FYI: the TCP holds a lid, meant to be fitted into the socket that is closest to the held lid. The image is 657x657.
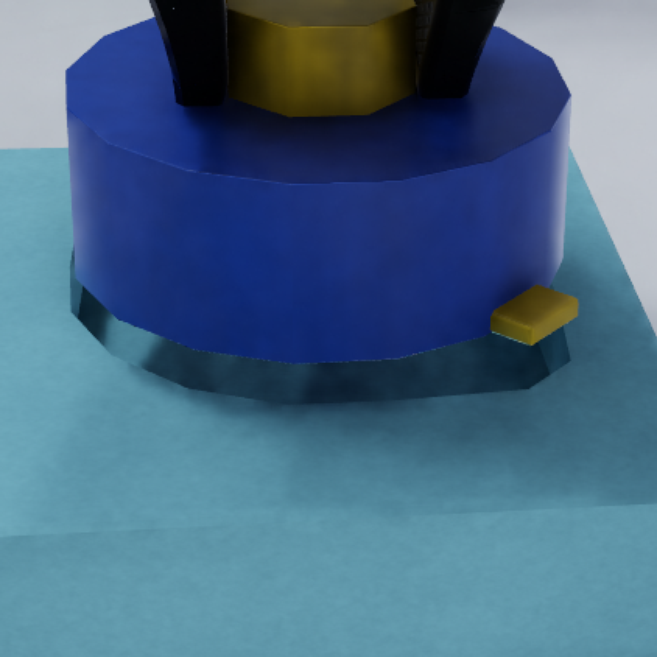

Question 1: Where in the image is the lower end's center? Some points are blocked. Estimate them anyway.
(319, 249)
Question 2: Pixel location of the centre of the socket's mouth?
(314, 281)
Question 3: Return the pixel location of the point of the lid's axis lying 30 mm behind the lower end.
(319, 57)
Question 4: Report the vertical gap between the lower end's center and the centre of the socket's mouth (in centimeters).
0.8 cm
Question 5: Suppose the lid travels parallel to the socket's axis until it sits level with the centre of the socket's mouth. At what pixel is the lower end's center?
(318, 297)
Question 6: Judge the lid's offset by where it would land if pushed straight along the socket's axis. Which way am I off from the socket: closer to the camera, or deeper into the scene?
Closer to the camera.
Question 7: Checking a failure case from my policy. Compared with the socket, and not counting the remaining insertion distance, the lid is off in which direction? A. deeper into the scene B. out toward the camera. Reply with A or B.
B
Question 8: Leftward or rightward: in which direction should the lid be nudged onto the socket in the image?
Leftward
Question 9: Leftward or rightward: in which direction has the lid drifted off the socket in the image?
Rightward
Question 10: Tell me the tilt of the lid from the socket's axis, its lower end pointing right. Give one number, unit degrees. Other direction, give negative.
+1
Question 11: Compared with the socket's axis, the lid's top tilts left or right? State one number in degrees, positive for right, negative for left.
-1
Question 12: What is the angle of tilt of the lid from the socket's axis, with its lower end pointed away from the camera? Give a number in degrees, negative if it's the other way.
-1
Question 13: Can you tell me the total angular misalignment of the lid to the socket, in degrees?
2 deg
